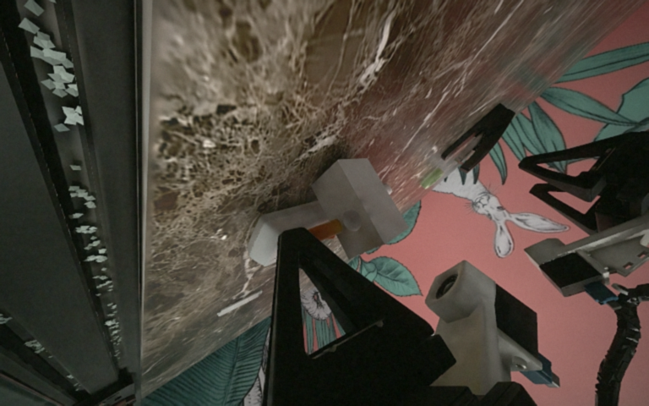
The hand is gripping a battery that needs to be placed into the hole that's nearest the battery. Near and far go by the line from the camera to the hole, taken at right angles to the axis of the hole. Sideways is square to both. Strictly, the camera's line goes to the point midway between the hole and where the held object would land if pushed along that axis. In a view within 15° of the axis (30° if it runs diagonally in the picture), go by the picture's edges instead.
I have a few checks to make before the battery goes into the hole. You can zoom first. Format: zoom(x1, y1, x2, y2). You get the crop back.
zoom(290, 170, 390, 270)
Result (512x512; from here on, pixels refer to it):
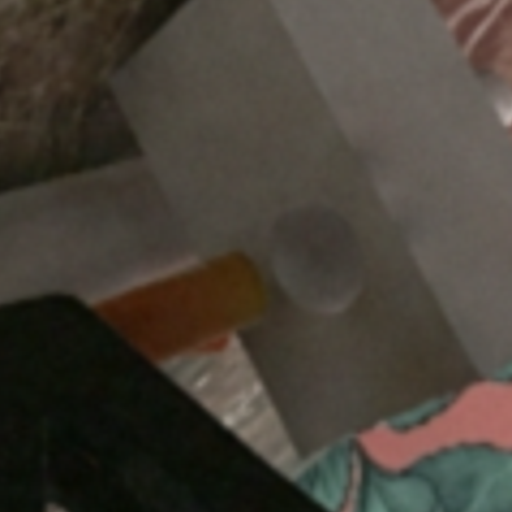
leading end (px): (251, 282)
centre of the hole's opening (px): (314, 257)
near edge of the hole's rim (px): (357, 239)
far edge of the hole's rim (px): (274, 273)
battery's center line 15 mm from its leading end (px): (160, 320)
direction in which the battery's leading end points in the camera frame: [0.81, -0.26, 0.52]
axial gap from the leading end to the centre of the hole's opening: 1.7 mm
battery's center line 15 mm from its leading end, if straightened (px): (175, 313)
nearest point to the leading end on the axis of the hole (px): (307, 260)
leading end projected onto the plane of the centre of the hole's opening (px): (259, 279)

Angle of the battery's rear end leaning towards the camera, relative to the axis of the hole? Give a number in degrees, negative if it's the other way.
-14.2

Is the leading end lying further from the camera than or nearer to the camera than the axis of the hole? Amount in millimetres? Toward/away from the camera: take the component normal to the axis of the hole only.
10.3 mm further

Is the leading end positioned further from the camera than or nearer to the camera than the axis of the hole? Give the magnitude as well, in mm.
10.3 mm further
